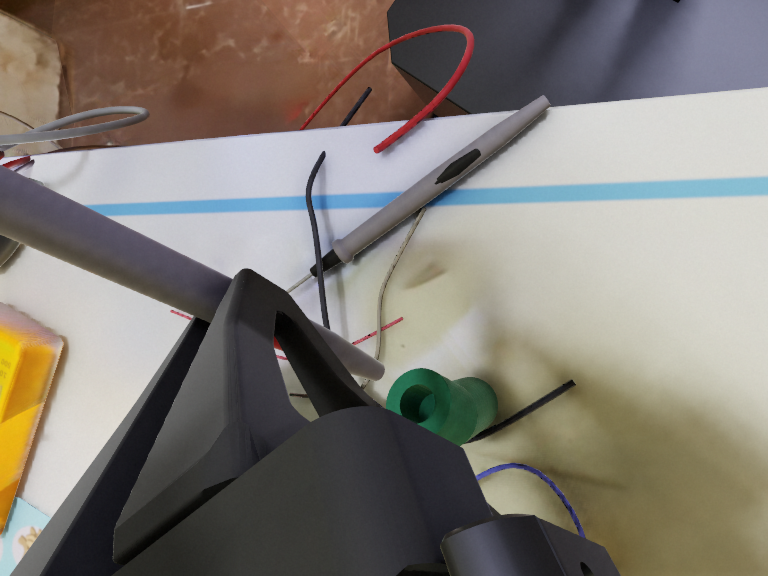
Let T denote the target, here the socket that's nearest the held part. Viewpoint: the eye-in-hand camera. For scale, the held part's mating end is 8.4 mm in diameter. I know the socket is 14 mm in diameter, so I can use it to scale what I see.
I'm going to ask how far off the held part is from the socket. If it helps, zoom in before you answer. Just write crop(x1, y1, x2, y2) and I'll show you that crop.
crop(310, 310, 490, 490)
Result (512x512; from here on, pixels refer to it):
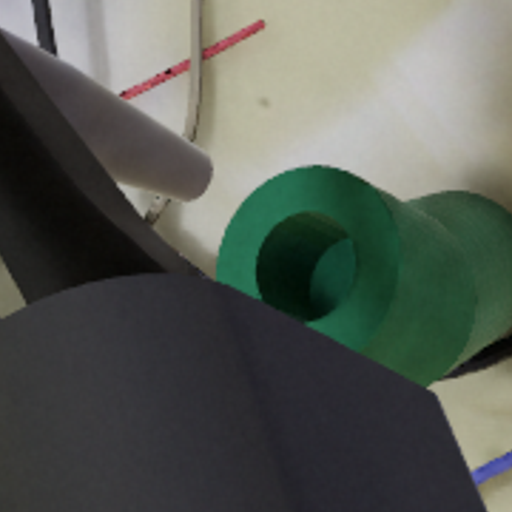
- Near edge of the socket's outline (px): [350, 287]
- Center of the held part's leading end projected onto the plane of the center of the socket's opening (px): [333, 241]
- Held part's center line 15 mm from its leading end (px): [107, 137]
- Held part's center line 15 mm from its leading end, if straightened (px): [116, 140]
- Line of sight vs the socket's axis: 29°
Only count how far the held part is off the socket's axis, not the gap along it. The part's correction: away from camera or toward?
Away from the camera.
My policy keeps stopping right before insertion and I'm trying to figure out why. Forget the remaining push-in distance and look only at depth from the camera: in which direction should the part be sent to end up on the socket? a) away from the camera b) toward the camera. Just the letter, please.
a
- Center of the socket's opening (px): [304, 266]
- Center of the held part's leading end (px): [191, 175]
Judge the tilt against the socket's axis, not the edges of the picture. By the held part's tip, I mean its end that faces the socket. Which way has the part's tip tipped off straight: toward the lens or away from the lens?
Toward the lens, by 5°.
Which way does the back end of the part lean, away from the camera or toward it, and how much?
Away from the camera, 5 degrees.
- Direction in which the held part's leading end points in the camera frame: [0.56, 0.37, 0.74]
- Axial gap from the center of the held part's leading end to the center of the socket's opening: 35.1 mm
